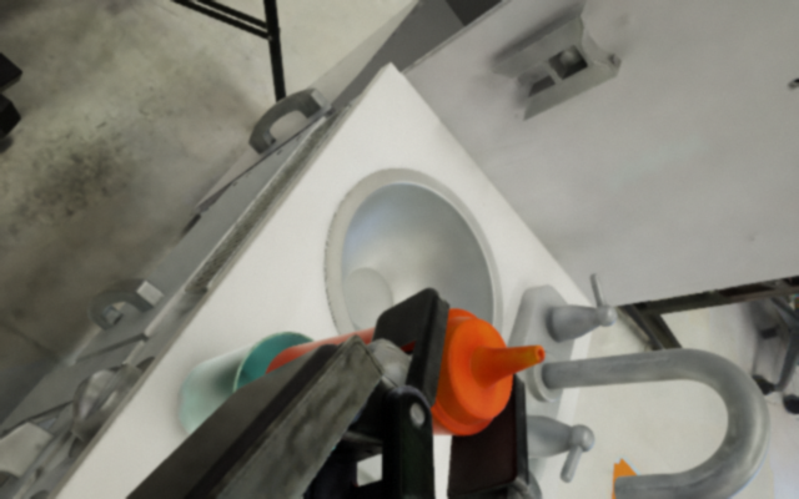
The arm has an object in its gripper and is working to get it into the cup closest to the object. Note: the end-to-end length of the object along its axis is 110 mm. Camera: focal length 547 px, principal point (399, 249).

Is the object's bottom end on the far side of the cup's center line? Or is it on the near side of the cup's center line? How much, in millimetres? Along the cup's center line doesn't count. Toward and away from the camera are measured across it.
2.0 mm to the far side
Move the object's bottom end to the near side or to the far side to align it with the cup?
near side
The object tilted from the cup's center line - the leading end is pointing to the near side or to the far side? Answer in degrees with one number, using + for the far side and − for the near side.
-1
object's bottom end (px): (300, 389)
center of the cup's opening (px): (290, 392)
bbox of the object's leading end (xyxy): [260, 345, 336, 435]
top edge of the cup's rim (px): (287, 334)
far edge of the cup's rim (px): (337, 387)
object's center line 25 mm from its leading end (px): (338, 385)
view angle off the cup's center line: 31°
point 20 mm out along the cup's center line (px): (318, 389)
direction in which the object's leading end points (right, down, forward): [-0.67, 0.25, 0.70]
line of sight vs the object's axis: 32°
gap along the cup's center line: 4.1 mm
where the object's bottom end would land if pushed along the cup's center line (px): (294, 390)
